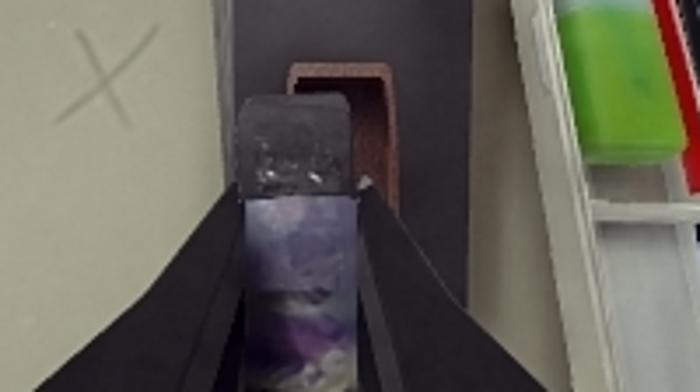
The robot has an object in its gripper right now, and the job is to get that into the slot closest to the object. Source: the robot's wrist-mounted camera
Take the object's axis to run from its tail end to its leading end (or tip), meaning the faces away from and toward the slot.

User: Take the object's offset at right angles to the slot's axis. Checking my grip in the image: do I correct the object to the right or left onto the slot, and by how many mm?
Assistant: Right, 7 mm
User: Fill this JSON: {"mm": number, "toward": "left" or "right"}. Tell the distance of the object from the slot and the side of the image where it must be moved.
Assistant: {"mm": 7, "toward": "right"}
